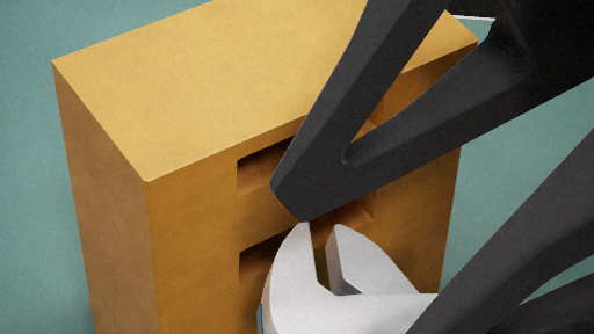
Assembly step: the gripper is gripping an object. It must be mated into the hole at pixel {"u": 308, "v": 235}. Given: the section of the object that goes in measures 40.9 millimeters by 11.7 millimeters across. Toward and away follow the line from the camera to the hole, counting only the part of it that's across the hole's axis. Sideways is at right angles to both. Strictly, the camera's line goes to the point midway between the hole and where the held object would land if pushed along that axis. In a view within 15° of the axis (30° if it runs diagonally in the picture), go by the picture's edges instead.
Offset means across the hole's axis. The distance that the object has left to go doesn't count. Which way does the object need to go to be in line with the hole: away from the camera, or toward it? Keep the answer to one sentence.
It needs to go away from the camera.

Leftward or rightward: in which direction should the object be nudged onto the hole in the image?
Rightward

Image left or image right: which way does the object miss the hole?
Image left

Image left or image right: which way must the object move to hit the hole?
Image right

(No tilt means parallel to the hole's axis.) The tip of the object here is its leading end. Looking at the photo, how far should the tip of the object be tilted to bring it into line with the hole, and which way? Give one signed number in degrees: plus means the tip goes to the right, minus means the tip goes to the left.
-7°

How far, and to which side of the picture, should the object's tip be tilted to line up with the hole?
7° to the left

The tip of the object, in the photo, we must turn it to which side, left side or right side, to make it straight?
left

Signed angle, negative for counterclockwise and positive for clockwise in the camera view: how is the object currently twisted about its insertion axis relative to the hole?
6°

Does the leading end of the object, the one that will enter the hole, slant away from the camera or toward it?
toward

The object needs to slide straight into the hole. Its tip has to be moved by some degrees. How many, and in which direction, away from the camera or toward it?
11 degrees, away from the camera.

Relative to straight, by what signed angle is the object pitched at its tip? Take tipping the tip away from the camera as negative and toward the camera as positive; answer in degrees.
+11°
